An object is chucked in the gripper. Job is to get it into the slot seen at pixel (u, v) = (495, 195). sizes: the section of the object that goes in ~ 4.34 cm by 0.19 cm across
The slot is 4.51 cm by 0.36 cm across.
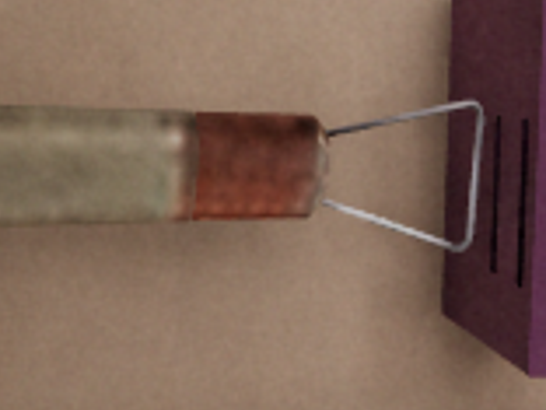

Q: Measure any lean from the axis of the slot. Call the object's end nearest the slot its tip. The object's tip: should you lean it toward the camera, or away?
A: toward
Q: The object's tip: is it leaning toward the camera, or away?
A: away
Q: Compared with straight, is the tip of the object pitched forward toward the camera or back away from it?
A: The tip is pitched back away from the camera.
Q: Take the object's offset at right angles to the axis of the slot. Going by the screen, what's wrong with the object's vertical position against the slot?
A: It's high
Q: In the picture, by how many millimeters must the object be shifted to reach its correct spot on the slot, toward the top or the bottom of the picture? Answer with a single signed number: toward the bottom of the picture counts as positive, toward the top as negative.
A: +5.3 mm
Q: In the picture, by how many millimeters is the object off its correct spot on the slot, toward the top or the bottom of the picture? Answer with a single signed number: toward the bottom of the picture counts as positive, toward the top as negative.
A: -5.3 mm
